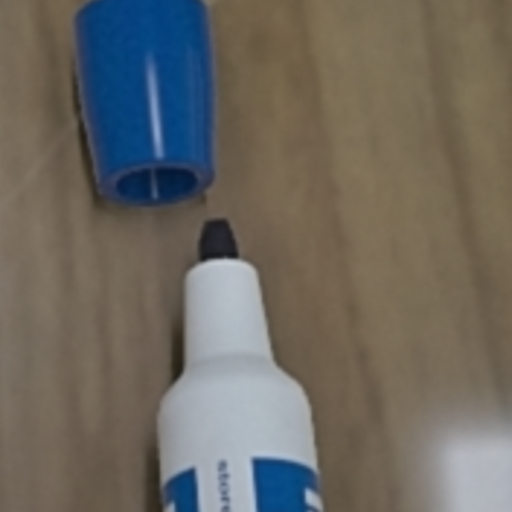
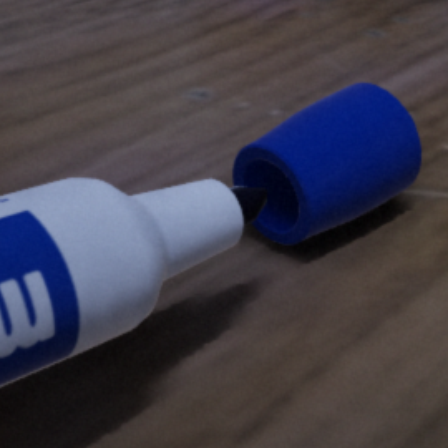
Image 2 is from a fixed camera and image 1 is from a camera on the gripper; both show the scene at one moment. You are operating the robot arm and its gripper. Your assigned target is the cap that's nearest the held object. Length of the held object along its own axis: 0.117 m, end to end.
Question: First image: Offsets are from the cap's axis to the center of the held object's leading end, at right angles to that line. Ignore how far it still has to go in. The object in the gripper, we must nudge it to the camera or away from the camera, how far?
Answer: Away from the camera, 5.3 mm.
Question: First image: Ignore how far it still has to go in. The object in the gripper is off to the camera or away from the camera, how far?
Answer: To the camera, 5.3 mm.
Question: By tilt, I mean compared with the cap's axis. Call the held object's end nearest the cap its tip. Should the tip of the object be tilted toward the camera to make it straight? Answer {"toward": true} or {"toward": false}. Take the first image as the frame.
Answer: {"toward": true}
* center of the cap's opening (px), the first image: (156, 184)
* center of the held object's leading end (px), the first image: (210, 215)
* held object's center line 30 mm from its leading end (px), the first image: (231, 438)
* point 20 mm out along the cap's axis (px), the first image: (170, 332)
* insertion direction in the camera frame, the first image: [-0.08, -0.95, 0.28]
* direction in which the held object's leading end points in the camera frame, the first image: [-0.06, -0.91, 0.41]
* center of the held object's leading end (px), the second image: (266, 199)
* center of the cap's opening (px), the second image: (269, 196)
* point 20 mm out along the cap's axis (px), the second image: (159, 255)
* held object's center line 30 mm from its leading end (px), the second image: (71, 268)
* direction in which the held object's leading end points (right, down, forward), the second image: [0.59, -0.35, 0.73]
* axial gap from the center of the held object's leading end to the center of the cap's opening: 7.0 mm
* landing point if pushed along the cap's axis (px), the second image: (303, 179)
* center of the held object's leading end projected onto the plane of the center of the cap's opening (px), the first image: (205, 163)
